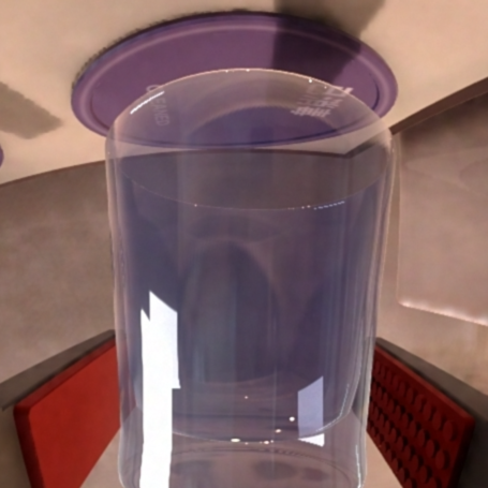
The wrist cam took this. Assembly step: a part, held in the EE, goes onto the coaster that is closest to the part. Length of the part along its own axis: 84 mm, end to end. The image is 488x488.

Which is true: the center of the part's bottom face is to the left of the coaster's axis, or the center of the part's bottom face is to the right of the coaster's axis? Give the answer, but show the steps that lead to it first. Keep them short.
Leading end at [250, 159], coaster at [234, 103]
Gap along the axis ≈ 19.5 mm
Pushed straight on, it lands at [247, 97]
Its miss has a component of 13.2 px right
Scale that way ≈ 3.65 px/mm
Offset = 13.2 / 3.65 = 3.6 mm
Answer: right
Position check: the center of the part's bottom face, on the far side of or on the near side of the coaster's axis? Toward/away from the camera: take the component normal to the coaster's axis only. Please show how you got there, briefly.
Leading end at [250, 159], coaster at [234, 103]
Gap along the axis ≈ 19.5 mm
Pushed straight on, it lands at [247, 97]
Its miss has a component of 5.4 px to the near side
Scale that way ≈ 1.36 px/mm
Offset = 5.4 / 1.36 = 4.0 mm
Answer: near side
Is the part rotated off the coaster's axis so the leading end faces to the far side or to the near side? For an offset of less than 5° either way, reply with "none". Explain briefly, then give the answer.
If it were straight, the part would be seen about 74° from end-on
It's seen about 60° from end-on
Its tail end leans 74 - 60 = 14° to the near side, so its leading end points to the far side
Answer: far side
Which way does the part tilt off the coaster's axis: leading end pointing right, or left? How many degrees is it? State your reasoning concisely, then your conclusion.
Leading end at [250, 159]
50 mm back along its center line: [244, 342]
If it were straight, that would be at [256, 338]
The difference has a component of 12.5 px left
At about 3.81 px/mm, that's 12.5 / 3.81 = 3.3 mm
Its tail end leans asin(3.3 / 50) = 4° that way, so its leading end points right
Answer: right, 4°
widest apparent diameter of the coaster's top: 323 px
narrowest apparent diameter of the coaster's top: 131 px
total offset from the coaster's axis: 5.4 mm
